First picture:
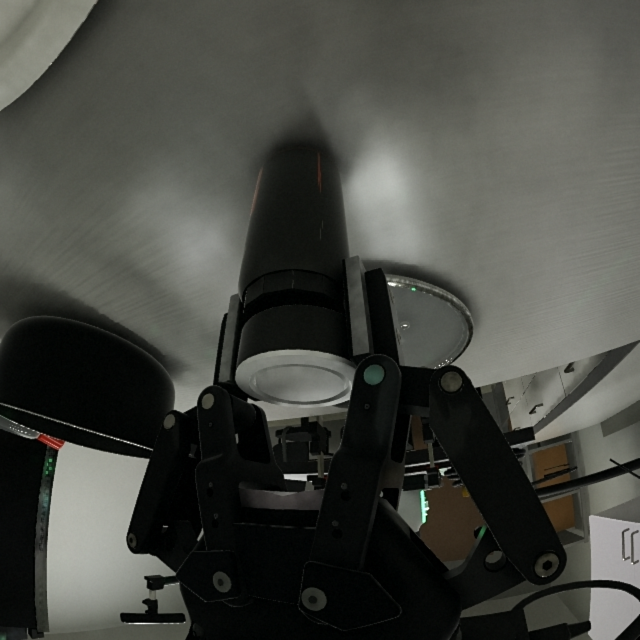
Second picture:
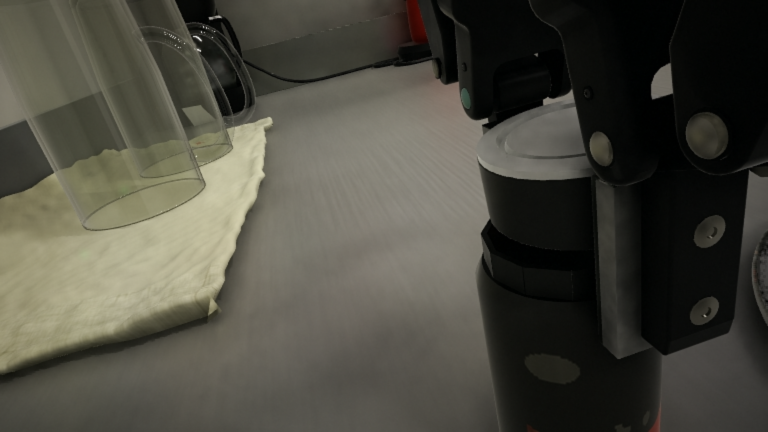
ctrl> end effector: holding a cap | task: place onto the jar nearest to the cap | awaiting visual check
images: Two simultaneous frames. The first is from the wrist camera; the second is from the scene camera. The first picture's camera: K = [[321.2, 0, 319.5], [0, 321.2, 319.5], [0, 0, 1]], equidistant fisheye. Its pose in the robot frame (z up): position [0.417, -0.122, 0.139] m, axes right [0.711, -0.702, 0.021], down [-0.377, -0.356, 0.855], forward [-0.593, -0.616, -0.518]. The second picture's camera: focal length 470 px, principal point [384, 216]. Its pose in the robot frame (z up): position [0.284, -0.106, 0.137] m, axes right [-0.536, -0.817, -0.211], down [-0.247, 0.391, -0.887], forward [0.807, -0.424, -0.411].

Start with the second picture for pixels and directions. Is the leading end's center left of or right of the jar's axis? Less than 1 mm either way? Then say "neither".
right

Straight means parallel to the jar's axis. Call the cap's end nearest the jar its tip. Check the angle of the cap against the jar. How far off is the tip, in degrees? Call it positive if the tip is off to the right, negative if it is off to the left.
+3°

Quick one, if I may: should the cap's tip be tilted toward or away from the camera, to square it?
Toward

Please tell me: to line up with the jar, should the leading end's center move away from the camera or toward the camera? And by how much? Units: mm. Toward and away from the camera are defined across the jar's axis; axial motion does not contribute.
toward, 2.8 mm

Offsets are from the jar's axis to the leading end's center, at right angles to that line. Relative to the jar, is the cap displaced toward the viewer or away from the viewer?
Away from the viewer

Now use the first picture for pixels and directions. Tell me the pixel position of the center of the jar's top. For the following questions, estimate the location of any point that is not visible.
[294, 320]

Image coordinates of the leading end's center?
[301, 341]

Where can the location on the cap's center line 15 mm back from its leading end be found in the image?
[300, 381]

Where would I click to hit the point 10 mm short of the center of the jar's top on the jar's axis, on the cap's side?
[294, 347]

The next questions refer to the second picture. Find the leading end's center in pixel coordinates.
[583, 198]

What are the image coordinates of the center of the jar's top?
[561, 226]

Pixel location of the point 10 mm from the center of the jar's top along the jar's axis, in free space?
[559, 186]

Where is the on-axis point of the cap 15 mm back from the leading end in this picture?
[576, 135]

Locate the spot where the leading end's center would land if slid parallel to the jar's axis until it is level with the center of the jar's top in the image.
[584, 220]

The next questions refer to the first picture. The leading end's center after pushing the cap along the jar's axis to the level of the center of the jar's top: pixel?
[302, 327]
